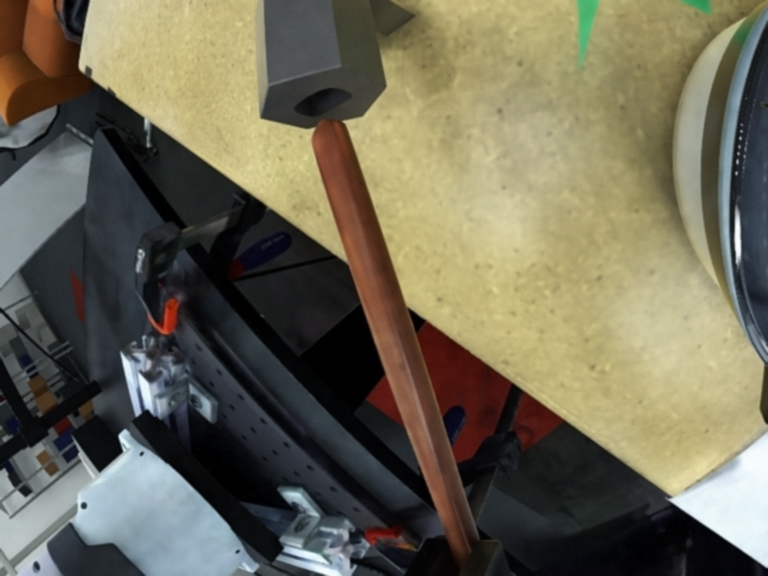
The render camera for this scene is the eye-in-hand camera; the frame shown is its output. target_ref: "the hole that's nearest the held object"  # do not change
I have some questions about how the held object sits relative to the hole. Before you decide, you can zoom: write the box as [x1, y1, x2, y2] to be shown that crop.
[190, 20, 420, 250]
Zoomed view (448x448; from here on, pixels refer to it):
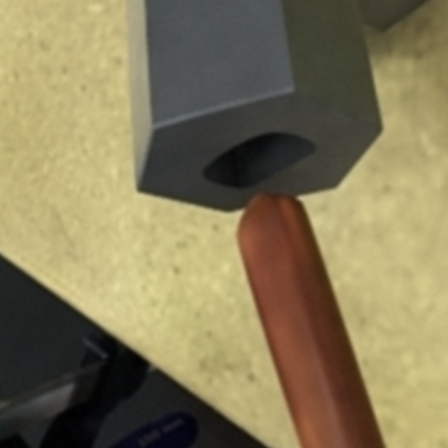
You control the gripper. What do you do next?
Swing the held object's back end 8.7° to the left and 3.1° further from the camera, pivoting on its leading end. Then push it straight in.
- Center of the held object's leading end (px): (260, 196)
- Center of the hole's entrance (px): (255, 160)
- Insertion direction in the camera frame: [-0.16, -0.99, -0.02]
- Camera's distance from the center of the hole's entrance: 11.3 cm
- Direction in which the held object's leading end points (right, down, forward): [-0.31, -0.95, 0.02]
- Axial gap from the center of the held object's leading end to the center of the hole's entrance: 6 mm
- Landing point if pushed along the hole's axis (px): (256, 160)
